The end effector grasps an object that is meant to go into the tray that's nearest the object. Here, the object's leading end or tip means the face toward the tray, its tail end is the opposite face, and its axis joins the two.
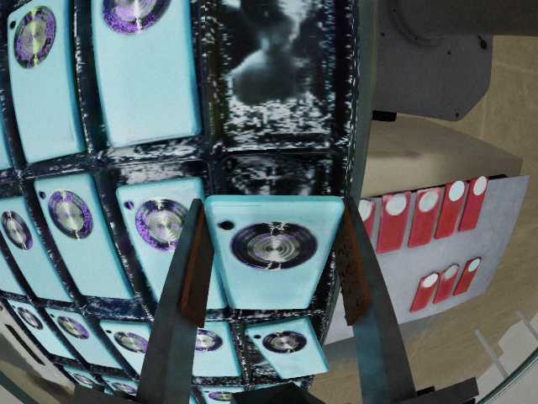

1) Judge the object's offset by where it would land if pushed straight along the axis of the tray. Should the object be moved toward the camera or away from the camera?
away from the camera
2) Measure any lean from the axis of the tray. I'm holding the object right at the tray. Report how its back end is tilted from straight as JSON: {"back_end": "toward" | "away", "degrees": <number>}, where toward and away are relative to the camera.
{"back_end": "away", "degrees": 18}
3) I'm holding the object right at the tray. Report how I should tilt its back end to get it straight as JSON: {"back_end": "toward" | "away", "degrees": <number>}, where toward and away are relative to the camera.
{"back_end": "toward", "degrees": 18}
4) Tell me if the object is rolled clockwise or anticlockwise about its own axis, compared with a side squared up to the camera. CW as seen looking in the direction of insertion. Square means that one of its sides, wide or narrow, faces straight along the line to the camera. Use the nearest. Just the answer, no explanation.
clockwise
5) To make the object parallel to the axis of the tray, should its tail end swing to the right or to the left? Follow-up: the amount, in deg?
right, 7°
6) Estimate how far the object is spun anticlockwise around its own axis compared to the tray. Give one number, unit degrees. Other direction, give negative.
-1
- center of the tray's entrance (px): (282, 252)
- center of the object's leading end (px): (271, 264)
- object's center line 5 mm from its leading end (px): (271, 272)
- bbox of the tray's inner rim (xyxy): [215, 151, 345, 318]
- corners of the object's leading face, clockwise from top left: (204, 193), (344, 194), (307, 300), (230, 301)
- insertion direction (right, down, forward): [-0.08, -0.45, 0.89]
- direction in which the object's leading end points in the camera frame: [-0.01, -0.72, 0.70]
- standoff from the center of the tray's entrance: 20.1 mm
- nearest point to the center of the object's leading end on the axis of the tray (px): (286, 273)
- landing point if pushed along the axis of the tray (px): (268, 242)
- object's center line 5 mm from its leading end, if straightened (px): (272, 270)
